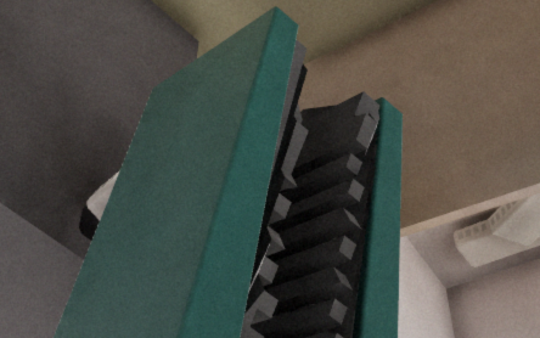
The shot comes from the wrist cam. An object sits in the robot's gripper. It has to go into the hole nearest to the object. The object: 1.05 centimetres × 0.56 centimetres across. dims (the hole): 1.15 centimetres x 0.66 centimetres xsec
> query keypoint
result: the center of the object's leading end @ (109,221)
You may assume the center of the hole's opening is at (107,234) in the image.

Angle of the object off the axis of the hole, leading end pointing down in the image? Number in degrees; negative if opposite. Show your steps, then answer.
Leading end at (109,221)
10 mm back along its center line: (152,188)
If it were straight, that would be at (151,193)
The difference has a component of 3.7 px up in the image
At about 6.42 px/mm, that's 3.7 / 6.42 = 0.6 mm
Its tail end leans asin(0.6 / 10) = 3° that way, so its leading end points down in the image
Final answer: +3

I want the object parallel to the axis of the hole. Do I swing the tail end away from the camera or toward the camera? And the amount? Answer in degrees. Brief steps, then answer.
If it were straight, the object would be seen about 52° from end-on
It's seen about 57° from end-on
Its tail end leans 57 - 52 = 5° away from the camera, so its leading end points toward the camera
Final answer: Toward, 5 degrees

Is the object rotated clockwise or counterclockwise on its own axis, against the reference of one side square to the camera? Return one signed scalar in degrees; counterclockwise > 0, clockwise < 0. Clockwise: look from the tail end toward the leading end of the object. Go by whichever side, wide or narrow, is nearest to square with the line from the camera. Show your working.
Across its leading end, its midline runs from (88,197) to (131,244)
Square to the camera, that would run from (90,195) to (129,246)
So it's rolled about 9° counterclockwise
Final answer: +9

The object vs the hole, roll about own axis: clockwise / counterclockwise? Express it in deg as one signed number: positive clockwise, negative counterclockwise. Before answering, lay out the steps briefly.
Across its leading end, its midline runs from (88,197) to (131,244)
Matched to the hole, that would run from (85,204) to (133,238)
So it's rolled about 20° clockwise
Final answer: +20
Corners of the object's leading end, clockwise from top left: (94,190), (136,236), (126,253), (81,205)
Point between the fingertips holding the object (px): (271,106)
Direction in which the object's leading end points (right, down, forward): [-0.65, 0.55, 0.52]
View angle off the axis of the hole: 51 degrees
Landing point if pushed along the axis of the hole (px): (103,225)
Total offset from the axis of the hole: 1.7 mm
